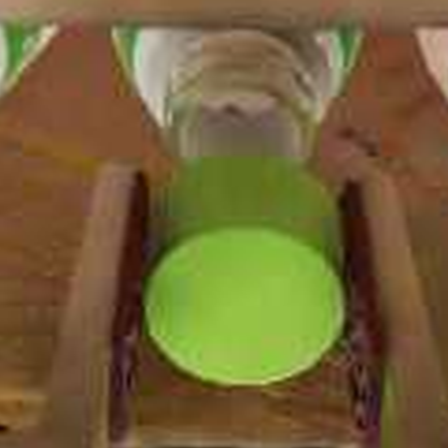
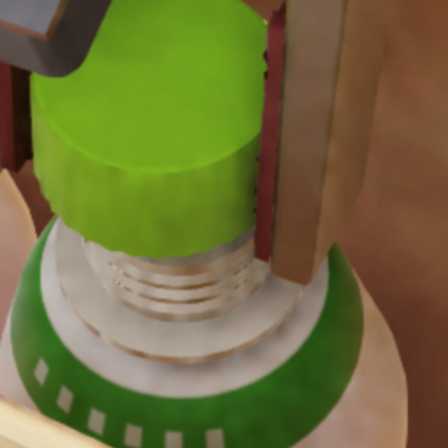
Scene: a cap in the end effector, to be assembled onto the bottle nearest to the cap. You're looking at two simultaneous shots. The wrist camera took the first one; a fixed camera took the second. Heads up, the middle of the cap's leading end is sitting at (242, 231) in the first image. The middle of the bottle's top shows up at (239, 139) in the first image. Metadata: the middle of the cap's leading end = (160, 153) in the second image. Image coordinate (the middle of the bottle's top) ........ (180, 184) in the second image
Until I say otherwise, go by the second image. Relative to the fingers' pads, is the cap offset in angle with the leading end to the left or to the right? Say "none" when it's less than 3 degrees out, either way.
none
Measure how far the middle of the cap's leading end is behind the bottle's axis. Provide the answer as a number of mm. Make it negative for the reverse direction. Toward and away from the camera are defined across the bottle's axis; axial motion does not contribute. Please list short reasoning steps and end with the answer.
The second image: leading end at (160, 153), bottle at (180, 184)
The first image: leading end at (242, 231), bottle at (239, 139)
Let g be the gap along the axis, d the offset away from the second image's camera, and s the offset to the right in the second image
s ≈ -2.2 mm
In the second image it looks 3.9 mm out along the axis: 0.55 g + 0.83 d = 3.9
In the first image it looks 14.2 mm out along the axis: 0.64 g - 0.7 d - 0.31 s = 14.2
Solving: g = 15.2 mm, d = -5.4 mm
So: -5.4
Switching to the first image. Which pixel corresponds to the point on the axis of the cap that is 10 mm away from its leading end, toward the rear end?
(243, 277)
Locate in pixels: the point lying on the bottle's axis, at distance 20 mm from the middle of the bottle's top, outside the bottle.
(241, 226)
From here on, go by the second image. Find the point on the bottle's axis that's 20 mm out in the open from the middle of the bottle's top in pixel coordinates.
(175, 95)
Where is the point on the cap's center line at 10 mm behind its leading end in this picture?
(159, 103)
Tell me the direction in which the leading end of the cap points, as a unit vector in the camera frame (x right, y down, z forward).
[0.04, 0.59, 0.81]
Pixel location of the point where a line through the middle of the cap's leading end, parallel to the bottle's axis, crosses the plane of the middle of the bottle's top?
(164, 220)
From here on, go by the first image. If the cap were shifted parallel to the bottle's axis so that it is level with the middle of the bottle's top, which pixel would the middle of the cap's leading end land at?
(241, 166)
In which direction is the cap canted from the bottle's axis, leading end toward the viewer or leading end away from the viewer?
away
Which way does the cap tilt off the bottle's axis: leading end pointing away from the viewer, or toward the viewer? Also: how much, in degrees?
3 degrees away
